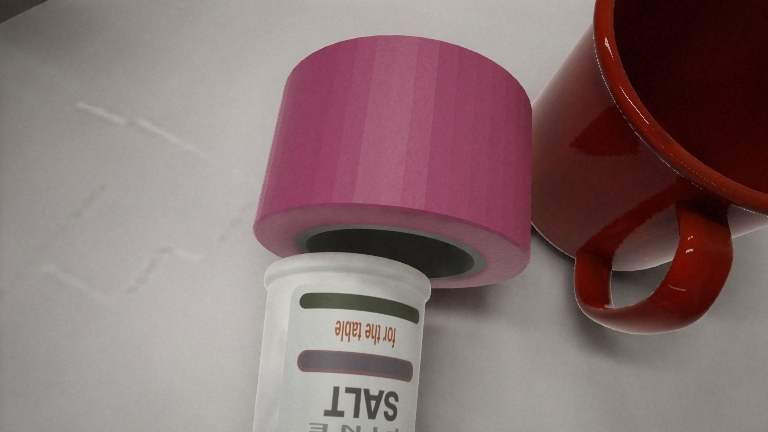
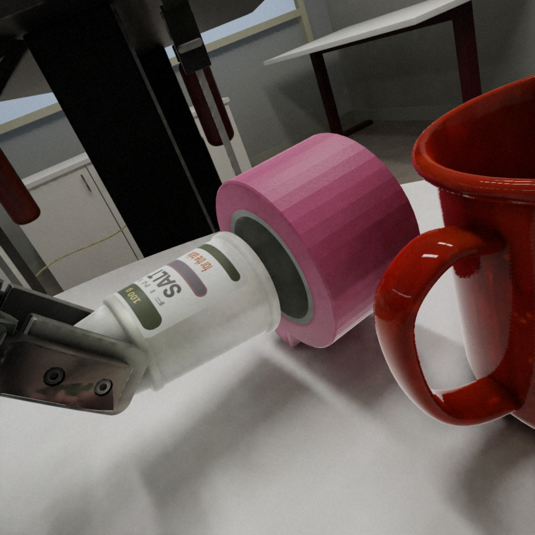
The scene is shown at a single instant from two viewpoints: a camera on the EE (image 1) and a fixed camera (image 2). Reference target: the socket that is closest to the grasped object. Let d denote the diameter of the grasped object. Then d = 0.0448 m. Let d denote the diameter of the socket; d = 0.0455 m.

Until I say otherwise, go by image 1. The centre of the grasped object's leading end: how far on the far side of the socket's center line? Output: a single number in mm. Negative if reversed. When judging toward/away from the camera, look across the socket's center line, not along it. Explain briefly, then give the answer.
Image 1: leading end at [349, 278], socket at [389, 257]
Image 2: leading end at [247, 280], socket at [269, 269]
Let g be the gap along the axis, d the offset away from image 1's camera, and s the offset to the right in image 1
s ≈ -10.1 mm
In image 1 it looks 7.2 mm out along the axis: 0.96 g + 0.26 d + 0.01 s = 7.2
In image 2 it looks -0.7 mm across the axis (down is positive): 0.9 d + 0.43 s = -0.7
Solving: g = 6.5 mm, d = 4.0 mm
So: 4.0

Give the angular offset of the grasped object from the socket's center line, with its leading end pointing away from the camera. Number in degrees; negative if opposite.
5

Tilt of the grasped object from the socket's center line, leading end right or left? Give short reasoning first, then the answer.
Leading end at [349, 278]
30 mm back along its center line: [337, 395]
If it were straight, that would be at [332, 394]
The difference has a component of 5.3 px right
At about 4.0 px/mm, that's 5.3 / 4.0 = 1.3 mm
Its rear end leans asin(1.3 / 30) = 2° that way, so its leading end points left
So: Left

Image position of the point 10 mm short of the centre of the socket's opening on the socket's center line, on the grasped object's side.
[384, 293]

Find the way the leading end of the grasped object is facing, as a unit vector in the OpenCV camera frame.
[0.07, -0.91, 0.42]

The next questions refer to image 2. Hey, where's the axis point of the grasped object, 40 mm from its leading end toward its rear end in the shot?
[158, 331]

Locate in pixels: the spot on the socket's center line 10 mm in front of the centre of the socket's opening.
[248, 282]

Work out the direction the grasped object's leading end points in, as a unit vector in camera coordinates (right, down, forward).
[0.79, -0.45, 0.42]

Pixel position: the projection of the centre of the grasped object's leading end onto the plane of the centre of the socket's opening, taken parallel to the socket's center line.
[260, 272]

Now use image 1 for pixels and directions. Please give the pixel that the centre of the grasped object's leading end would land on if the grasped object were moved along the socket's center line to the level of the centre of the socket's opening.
[352, 256]
